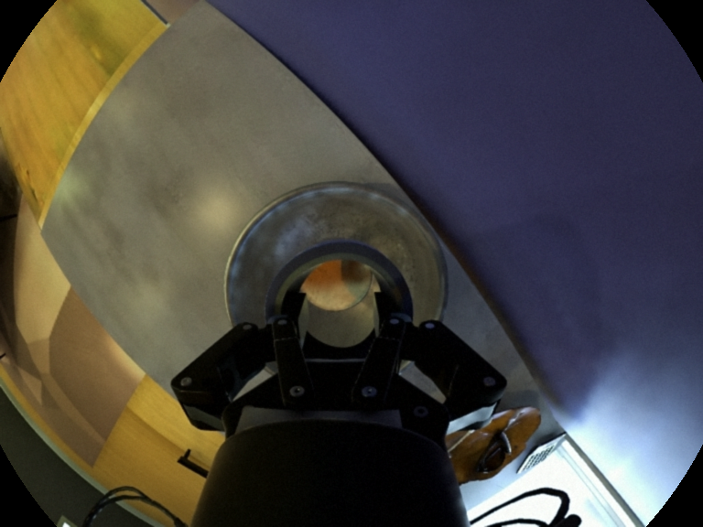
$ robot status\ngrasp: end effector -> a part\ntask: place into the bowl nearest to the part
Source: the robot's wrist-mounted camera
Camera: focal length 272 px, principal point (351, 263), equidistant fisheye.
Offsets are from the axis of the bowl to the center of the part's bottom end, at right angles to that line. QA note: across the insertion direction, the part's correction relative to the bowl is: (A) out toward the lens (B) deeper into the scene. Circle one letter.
B
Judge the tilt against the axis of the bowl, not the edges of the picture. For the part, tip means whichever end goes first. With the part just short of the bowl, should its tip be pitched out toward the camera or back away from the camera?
Out toward the camera
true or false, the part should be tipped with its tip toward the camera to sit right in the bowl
true
